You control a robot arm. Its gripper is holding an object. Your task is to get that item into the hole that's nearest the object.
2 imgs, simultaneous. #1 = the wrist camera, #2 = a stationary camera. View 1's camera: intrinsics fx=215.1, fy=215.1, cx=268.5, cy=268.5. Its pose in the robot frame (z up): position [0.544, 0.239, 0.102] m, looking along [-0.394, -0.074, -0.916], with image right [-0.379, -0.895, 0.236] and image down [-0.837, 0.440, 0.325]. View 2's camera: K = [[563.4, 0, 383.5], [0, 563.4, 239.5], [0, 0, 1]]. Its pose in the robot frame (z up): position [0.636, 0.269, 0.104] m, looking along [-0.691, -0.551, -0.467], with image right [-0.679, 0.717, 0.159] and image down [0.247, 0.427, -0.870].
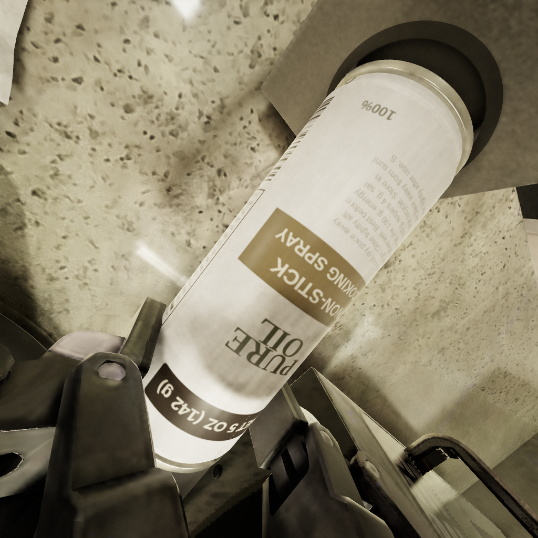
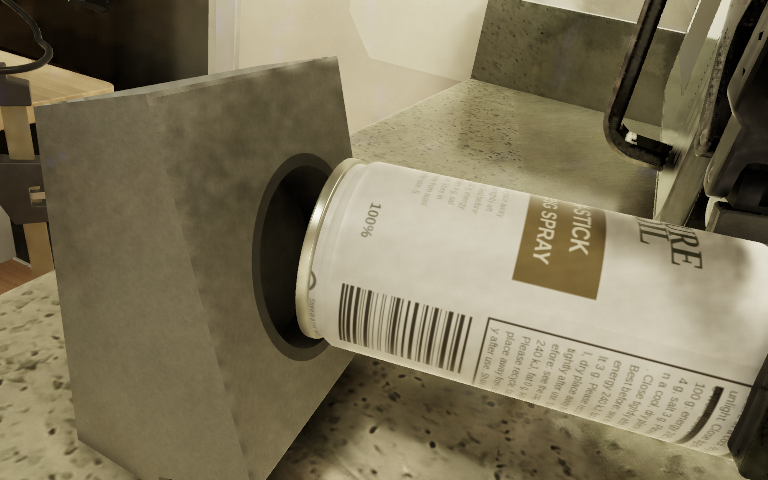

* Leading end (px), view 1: (390, 136)
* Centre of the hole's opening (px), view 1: (392, 129)
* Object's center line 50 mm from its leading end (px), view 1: (303, 245)
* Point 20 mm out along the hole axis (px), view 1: (368, 165)
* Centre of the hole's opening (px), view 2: (311, 256)
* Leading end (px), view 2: (333, 247)
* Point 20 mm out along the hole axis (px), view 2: (375, 257)
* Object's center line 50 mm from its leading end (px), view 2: (510, 291)
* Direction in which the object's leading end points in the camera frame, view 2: [-0.95, -0.23, 0.20]
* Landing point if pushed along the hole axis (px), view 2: (307, 247)
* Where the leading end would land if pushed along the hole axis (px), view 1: (400, 121)

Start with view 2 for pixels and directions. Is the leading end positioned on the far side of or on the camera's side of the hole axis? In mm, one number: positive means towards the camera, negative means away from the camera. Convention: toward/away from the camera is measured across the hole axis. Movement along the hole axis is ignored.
2.9

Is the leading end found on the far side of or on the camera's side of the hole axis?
Camera's side

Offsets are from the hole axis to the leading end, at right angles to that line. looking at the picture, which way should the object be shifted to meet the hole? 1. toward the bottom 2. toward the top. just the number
1

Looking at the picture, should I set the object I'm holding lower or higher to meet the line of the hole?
lower

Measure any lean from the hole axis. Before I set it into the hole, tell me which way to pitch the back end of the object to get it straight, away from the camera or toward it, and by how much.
Toward the camera by 10°
